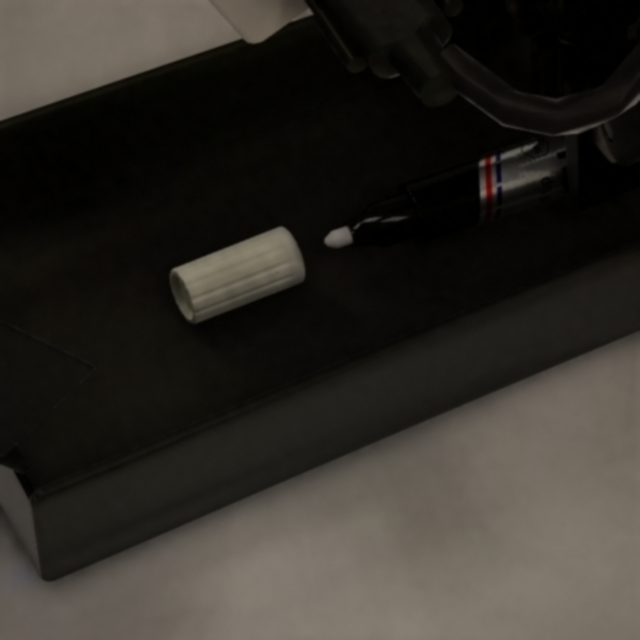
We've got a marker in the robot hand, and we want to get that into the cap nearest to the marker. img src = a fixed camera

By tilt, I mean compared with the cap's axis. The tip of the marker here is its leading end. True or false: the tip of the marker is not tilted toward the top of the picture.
False
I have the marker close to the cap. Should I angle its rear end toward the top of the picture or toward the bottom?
Top
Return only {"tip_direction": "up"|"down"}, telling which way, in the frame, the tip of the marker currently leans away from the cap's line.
{"tip_direction": "up"}
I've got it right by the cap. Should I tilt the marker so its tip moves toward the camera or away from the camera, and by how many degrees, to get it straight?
Tip toward the camera, 6°
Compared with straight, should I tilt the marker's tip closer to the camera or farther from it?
Closer to the camera.
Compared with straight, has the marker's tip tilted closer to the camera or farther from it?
Farther from the camera.
